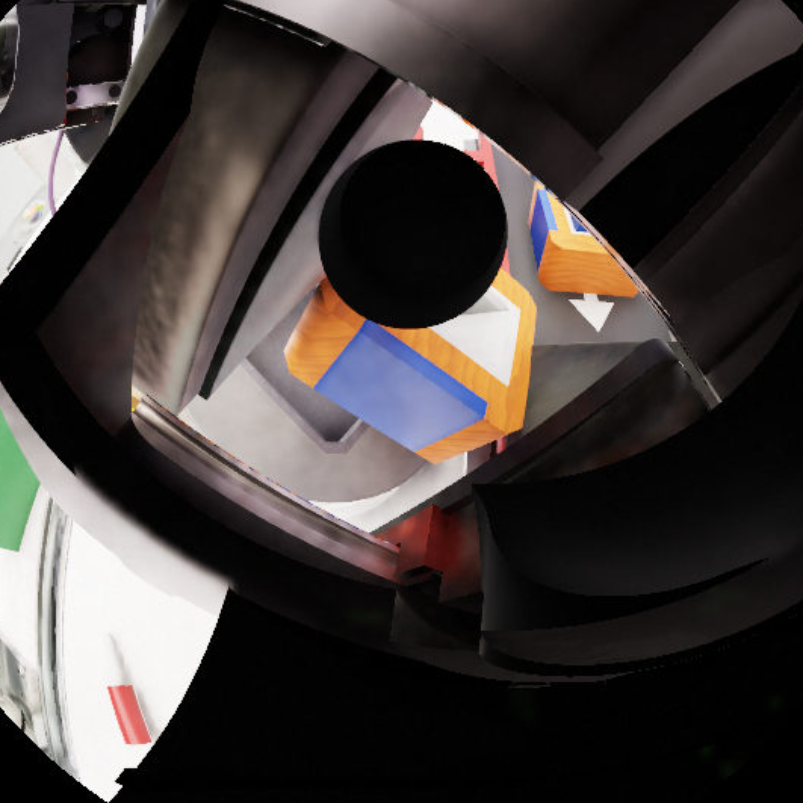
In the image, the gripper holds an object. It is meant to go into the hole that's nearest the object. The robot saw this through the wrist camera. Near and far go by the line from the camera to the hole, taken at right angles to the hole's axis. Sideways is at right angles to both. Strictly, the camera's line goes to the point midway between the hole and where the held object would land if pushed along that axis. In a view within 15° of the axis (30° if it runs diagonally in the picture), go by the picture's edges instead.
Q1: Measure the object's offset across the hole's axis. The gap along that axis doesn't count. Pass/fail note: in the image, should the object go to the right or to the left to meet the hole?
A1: To the left

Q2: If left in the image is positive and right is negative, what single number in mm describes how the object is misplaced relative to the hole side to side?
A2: -21.1 mm

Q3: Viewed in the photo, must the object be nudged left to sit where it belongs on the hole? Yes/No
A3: Yes

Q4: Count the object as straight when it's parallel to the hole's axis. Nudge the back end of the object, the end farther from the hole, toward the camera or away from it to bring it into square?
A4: Away from it

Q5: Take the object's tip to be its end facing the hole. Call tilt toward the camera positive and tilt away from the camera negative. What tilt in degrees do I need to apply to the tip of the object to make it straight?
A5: +3°

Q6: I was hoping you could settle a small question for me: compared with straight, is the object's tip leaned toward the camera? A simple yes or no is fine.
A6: No

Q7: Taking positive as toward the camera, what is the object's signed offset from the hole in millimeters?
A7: +5.1 mm

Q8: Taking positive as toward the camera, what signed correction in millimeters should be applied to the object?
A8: -5.1 mm

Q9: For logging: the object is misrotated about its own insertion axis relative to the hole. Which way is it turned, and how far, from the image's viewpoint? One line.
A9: counterclockwise 14 degrees

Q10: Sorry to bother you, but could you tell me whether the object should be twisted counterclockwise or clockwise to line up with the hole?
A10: Clockwise
